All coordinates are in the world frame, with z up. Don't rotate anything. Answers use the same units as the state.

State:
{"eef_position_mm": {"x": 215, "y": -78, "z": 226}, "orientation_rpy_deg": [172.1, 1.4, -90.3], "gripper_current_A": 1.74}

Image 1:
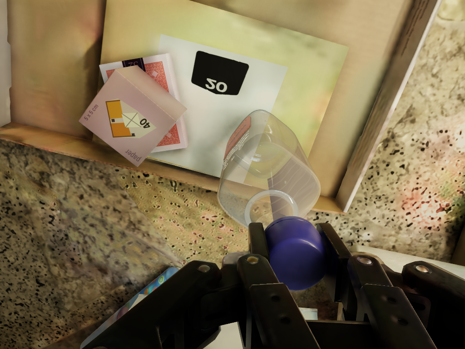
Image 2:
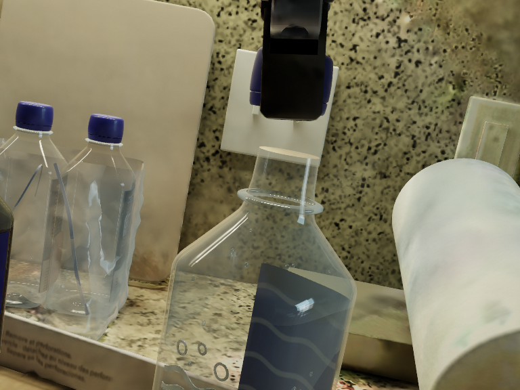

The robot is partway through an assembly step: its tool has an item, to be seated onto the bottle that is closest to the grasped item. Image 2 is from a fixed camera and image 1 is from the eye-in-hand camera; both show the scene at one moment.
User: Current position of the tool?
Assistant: {"x": 215, "y": -78, "z": 226}
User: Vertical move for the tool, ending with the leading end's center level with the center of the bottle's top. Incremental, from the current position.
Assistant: {"x": 0, "y": 0, "z": -15}
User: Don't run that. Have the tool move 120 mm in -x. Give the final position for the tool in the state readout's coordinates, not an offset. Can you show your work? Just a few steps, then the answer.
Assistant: Now at {"x": 215, "y": -78, "z": 226}
Move by {"x": -120, "y": 0, "z": 0}
x: 215 - 120 = 95
y: -78 + 0 = -78
z: 226 + 0 = 226
Final answer: {"x": 95, "y": -78, "z": 226}
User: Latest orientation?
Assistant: [172.1, 1.4, -90.3]
